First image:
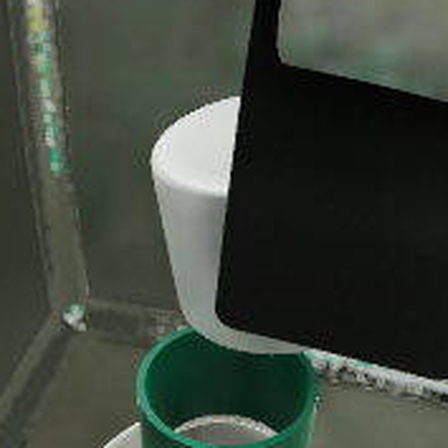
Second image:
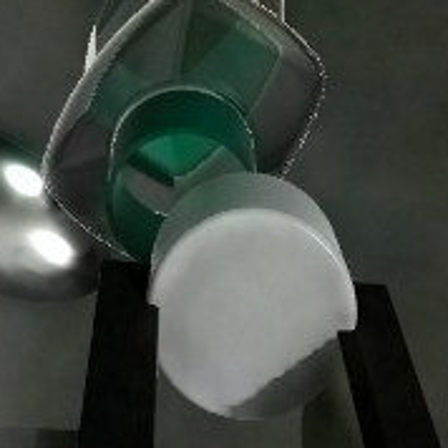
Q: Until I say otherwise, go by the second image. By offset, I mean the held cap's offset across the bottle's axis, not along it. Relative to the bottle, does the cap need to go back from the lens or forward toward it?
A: Forward toward the lens, 5.3 mm.

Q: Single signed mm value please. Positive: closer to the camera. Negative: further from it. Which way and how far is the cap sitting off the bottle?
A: -5.3

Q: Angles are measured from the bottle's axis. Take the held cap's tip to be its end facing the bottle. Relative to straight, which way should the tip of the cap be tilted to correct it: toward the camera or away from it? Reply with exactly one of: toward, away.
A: toward

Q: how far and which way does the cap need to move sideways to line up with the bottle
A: 7.5 mm left

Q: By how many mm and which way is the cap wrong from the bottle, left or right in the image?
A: 7.5 mm right
